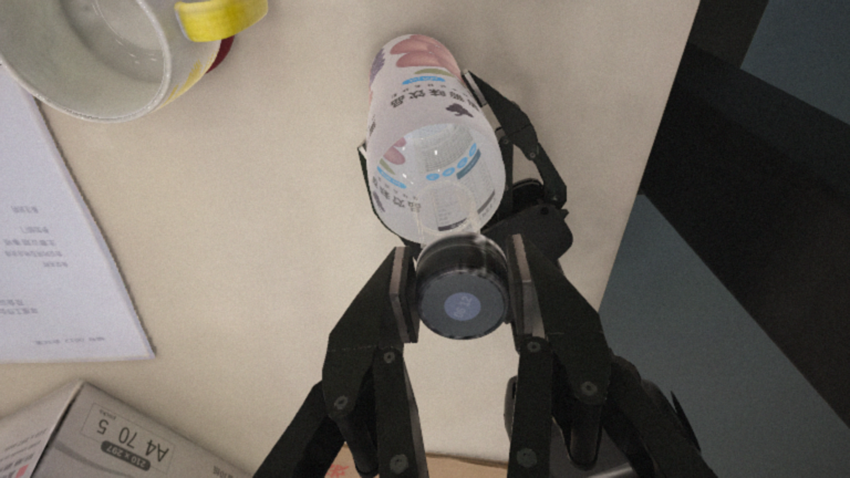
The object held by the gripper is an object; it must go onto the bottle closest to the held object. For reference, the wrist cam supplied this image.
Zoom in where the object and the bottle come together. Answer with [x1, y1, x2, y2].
[380, 130, 580, 330]
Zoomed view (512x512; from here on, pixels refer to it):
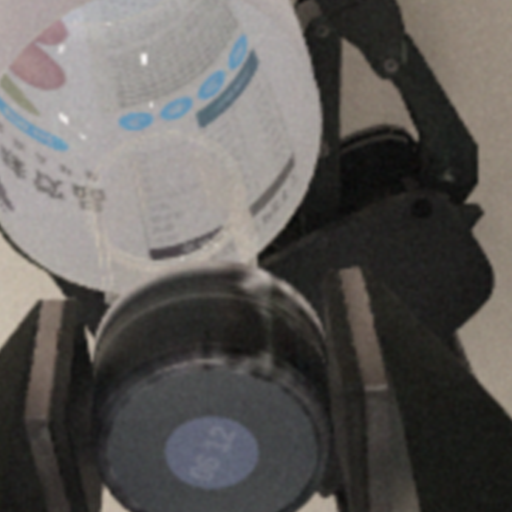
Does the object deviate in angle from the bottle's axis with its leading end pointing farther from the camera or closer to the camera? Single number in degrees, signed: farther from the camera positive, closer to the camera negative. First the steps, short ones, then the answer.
If it were straight, the object would be seen about 43° from end-on
It's seen about 35° from end-on
Its rear end leans 43 - 35 = 8° closer to the camera, so its leading end points farther from the camera
Answer: 8
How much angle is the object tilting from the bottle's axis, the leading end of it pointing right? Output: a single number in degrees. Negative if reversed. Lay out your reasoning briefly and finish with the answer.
Leading end at [209, 358]
20 mm back along its center line: [212, 452]
If it were straight, that would be at [235, 465]
The difference has a component of 19.4 px left
At about 8.12 px/mm, that's 19.4 / 8.12 = 2.4 mm
Its rear end leans asin(2.4 / 20) = 7° that way, so its leading end points right
Answer: 7
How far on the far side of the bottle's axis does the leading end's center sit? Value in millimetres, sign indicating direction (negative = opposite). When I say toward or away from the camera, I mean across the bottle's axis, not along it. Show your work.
Leading end at [209, 358], bottle at [180, 269]
Gap along the axis ≈ 27.3 mm
Pushed straight on, it lands at [181, 241]
Its miss has a component of 27.0 px closer to the camera
Scale that way ≈ 5.05 px/mm
Offset = 27.0 / 5.05 = 5.3 mm
Answer: -5.3
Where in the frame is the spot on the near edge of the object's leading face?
[189, 259]
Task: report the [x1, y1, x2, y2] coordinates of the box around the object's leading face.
[94, 258, 326, 448]
